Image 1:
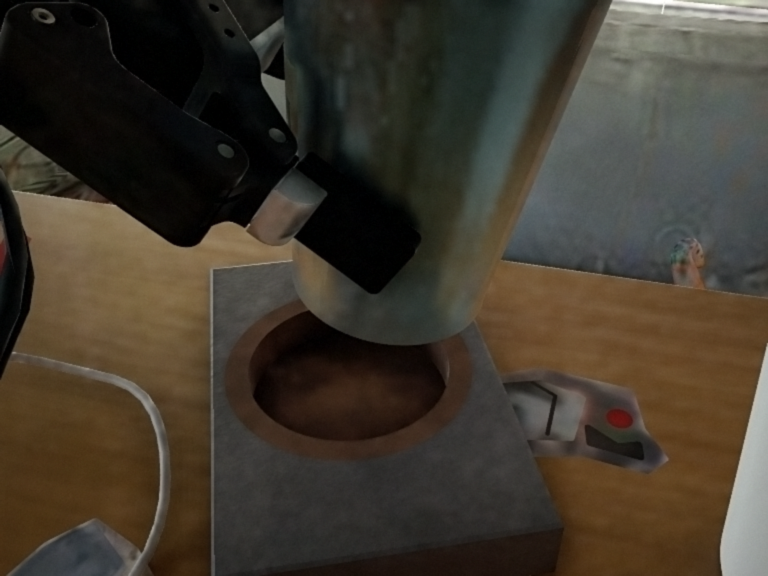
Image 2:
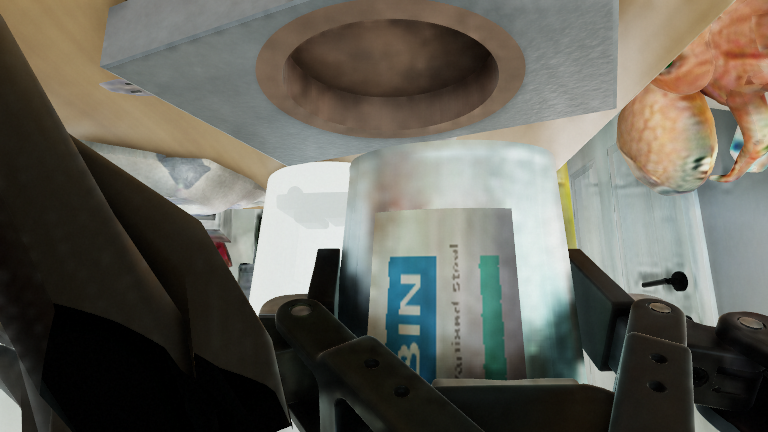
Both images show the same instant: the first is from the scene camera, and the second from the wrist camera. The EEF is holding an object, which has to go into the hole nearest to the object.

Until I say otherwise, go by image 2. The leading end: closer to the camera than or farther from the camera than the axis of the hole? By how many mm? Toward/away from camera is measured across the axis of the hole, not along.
farther, 10 mm
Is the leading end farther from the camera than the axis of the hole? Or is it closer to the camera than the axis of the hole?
farther
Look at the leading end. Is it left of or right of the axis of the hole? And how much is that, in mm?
right, 19 mm
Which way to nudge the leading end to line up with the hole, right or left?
left
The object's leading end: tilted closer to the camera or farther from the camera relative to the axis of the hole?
closer
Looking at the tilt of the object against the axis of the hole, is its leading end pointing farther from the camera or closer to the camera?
closer
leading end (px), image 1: (388, 279)
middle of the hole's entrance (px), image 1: (349, 364)
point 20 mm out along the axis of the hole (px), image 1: (347, 318)
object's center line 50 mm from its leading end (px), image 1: (413, 147)
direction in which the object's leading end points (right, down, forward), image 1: [-0.14, 0.77, 0.62]
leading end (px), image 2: (449, 164)
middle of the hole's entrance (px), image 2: (390, 86)
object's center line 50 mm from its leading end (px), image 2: (453, 321)
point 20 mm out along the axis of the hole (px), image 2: (390, 145)
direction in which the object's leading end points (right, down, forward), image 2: [-0.01, -1.00, 0.10]
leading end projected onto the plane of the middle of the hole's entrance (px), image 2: (447, 99)
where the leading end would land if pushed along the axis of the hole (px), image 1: (389, 332)
